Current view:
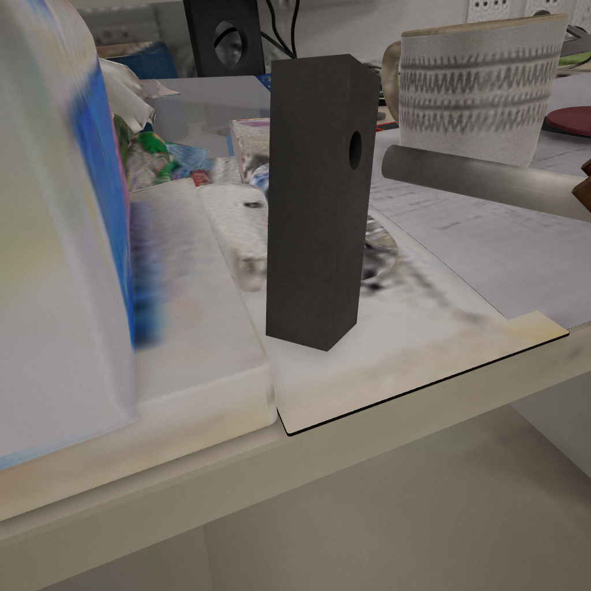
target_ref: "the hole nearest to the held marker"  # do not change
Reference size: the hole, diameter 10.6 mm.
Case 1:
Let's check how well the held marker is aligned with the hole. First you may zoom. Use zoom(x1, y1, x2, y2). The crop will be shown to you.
zoom(290, 70, 520, 300)
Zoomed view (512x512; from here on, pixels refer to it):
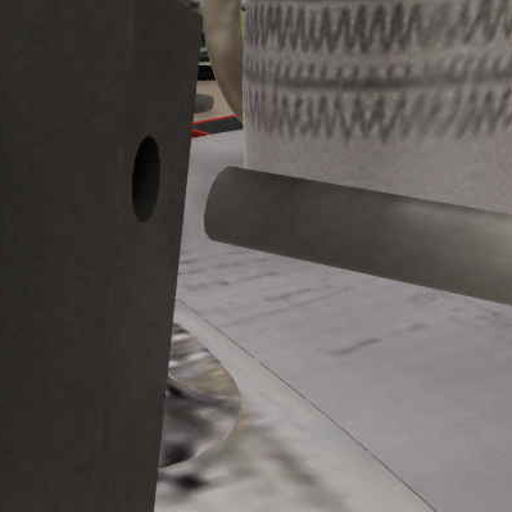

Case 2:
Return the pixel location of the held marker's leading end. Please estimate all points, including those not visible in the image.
[217, 202]

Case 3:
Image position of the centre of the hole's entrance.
[146, 179]

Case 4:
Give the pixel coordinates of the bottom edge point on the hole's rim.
[143, 223]

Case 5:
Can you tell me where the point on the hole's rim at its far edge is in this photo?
[159, 180]

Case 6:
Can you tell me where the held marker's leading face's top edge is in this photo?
[225, 164]

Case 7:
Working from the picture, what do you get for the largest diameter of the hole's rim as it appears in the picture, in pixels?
86 px

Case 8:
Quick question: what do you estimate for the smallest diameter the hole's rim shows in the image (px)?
28 px

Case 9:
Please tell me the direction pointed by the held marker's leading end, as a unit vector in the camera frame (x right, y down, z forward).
[-0.82, -0.34, 0.46]

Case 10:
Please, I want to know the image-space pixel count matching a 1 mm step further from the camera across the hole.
2.6

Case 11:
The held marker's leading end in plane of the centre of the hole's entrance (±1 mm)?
No

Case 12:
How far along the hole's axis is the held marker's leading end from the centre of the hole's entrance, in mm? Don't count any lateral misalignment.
10 mm

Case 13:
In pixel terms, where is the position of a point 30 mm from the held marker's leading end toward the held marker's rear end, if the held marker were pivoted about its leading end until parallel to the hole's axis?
[485, 212]

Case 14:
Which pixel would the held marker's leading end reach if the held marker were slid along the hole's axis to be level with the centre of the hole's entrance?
[144, 200]

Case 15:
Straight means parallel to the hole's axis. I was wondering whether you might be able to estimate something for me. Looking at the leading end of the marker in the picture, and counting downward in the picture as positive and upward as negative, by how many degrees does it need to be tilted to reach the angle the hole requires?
+7.8°

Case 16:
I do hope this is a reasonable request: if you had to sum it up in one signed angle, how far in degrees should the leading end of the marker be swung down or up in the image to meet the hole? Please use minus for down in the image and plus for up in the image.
-7.8°

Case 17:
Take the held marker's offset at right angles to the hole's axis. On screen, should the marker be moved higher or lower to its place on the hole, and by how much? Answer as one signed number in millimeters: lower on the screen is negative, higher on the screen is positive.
+2 mm

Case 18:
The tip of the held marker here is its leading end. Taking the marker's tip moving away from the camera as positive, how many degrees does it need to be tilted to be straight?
-6.2°

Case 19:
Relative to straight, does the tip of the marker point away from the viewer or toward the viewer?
away
